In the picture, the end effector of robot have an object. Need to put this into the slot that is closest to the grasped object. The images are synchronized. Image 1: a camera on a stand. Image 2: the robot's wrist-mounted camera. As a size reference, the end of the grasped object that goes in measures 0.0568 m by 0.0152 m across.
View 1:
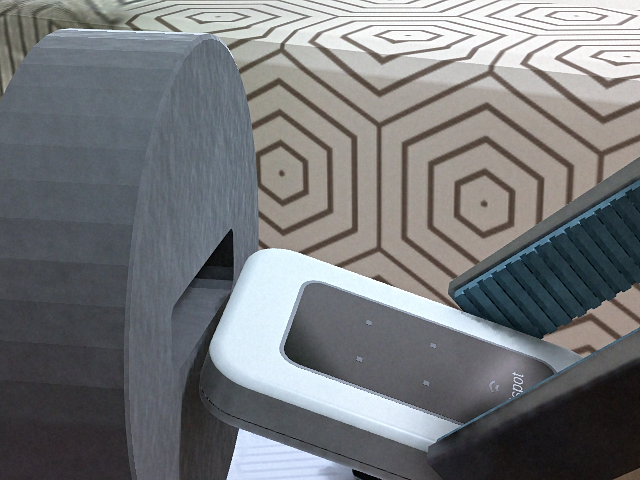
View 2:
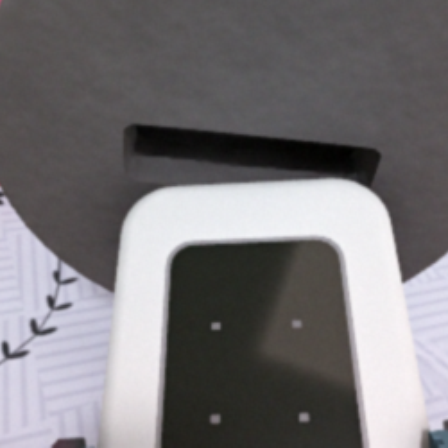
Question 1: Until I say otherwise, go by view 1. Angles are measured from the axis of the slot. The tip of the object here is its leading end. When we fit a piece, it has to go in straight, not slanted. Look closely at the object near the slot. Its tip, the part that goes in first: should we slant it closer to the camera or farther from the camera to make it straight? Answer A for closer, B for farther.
B
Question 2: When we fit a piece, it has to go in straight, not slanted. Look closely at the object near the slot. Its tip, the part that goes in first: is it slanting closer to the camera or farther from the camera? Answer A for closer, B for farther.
A
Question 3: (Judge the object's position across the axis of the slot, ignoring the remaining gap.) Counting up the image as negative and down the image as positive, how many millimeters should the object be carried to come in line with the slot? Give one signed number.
-4.7 mm
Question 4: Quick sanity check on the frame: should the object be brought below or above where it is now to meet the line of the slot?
Above
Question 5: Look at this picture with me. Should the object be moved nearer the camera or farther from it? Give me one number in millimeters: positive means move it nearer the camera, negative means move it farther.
+3.3 mm
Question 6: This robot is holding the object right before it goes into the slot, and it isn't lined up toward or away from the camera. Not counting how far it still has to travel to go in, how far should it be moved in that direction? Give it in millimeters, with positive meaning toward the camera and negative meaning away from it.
+3.3 mm
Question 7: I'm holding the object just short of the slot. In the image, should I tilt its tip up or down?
Down
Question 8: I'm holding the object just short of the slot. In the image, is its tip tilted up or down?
Up
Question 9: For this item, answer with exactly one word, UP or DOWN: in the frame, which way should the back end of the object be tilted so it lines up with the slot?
UP
